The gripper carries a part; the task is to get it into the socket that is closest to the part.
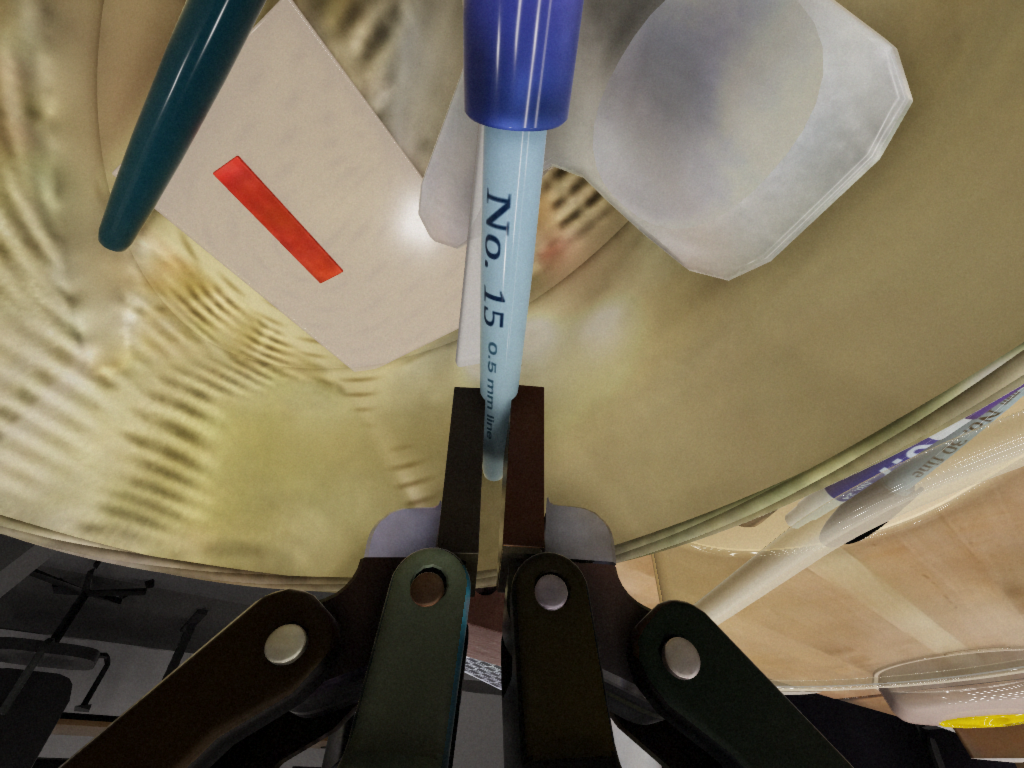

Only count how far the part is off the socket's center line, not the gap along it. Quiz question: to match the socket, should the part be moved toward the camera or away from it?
Toward it
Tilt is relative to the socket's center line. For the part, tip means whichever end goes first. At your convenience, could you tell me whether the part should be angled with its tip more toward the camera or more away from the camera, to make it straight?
Away
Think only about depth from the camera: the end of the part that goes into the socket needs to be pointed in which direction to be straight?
Away from the camera
